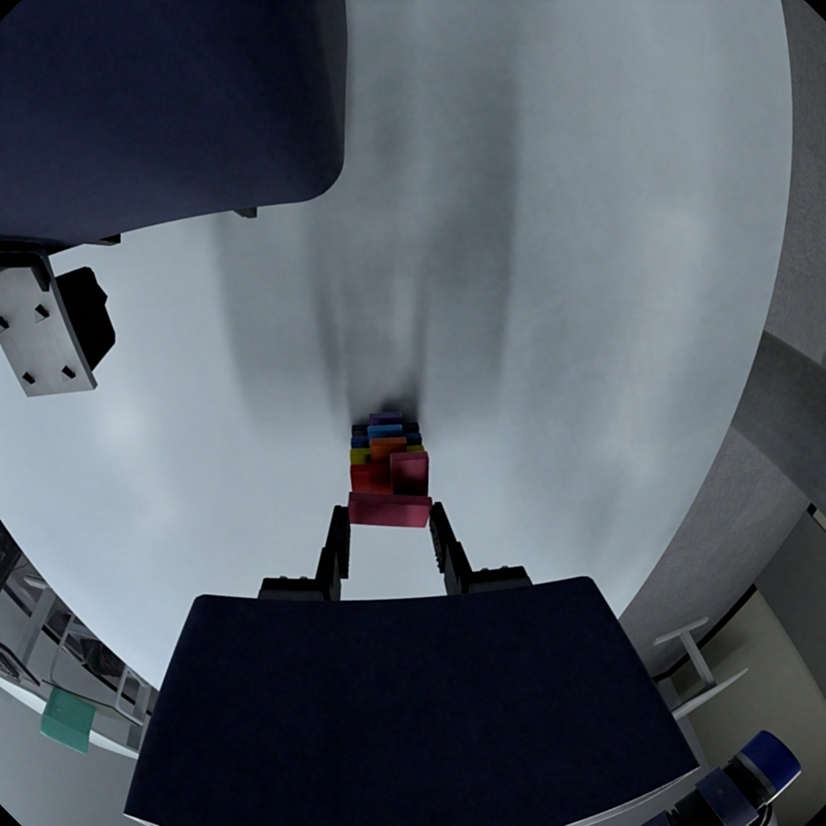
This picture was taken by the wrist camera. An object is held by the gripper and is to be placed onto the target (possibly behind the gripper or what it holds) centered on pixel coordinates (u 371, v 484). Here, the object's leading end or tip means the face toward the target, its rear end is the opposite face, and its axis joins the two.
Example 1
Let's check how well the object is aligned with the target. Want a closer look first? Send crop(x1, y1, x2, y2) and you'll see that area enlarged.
crop(320, 400, 450, 530)
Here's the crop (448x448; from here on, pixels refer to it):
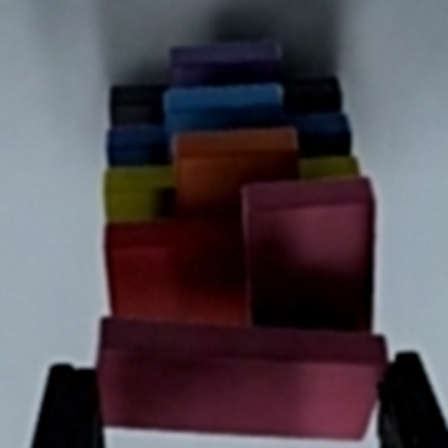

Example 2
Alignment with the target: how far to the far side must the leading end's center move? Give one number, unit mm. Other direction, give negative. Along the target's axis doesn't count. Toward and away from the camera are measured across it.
-2.6

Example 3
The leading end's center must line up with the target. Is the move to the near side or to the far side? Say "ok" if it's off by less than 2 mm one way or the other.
Near side

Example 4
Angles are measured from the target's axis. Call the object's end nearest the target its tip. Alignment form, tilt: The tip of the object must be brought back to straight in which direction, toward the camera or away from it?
The tip must be brought back 6° away from the camera.

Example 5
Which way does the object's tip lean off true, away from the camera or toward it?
Toward

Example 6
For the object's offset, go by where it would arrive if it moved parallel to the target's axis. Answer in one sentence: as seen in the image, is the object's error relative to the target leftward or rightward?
Its error is rightward.

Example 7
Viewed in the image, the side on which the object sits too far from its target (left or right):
Right

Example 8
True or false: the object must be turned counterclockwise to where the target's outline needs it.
True

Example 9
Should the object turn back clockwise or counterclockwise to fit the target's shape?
counterclockwise
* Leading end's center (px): [235, 364]
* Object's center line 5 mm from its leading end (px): [237, 390]
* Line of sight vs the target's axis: 41°
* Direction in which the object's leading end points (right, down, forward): [-0.09, -0.60, 0.79]
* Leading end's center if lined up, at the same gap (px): [180, 355]
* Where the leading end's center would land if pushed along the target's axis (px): [230, 299]
